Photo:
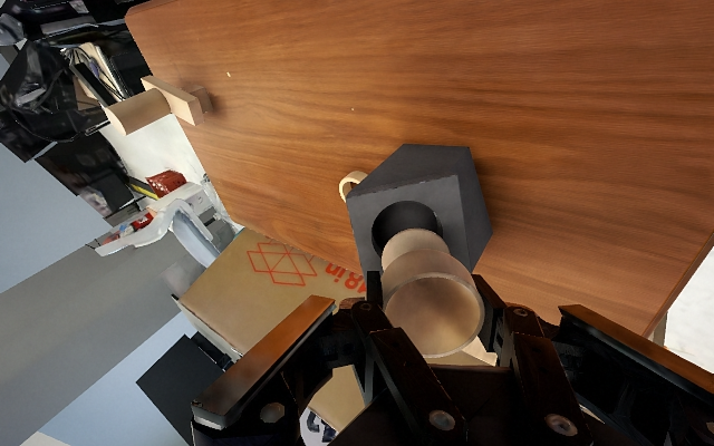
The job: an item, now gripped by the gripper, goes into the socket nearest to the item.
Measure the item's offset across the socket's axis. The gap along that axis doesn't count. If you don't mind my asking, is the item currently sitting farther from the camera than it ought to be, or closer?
farther

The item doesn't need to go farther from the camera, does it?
No, it doesn't.

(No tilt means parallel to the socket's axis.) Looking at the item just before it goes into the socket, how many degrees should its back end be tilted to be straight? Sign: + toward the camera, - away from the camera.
+7°
